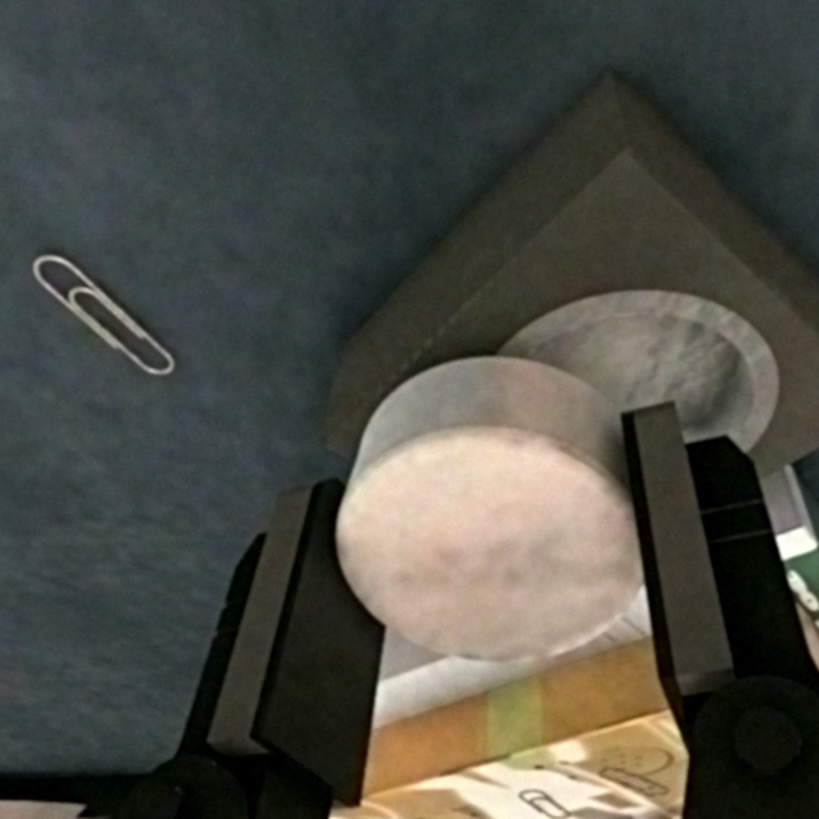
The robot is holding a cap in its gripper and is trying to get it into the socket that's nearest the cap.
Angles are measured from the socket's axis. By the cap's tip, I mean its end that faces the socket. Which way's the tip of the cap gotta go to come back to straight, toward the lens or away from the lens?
Toward
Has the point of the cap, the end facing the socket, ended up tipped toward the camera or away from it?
Away from it
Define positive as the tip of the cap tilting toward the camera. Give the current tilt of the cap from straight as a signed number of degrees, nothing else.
-13.5
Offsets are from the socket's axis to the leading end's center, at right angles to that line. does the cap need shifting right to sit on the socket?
yes
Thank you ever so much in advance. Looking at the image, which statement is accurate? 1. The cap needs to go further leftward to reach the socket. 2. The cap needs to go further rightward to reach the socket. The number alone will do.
2
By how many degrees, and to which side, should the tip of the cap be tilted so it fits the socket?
3.0° to the left
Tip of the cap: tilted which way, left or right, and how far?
3.0° to the right
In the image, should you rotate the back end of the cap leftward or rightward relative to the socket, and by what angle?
Rightward, 3.0°
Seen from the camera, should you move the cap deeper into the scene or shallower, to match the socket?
Deeper
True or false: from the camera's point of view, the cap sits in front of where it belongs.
True
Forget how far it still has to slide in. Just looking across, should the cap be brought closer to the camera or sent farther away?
farther away
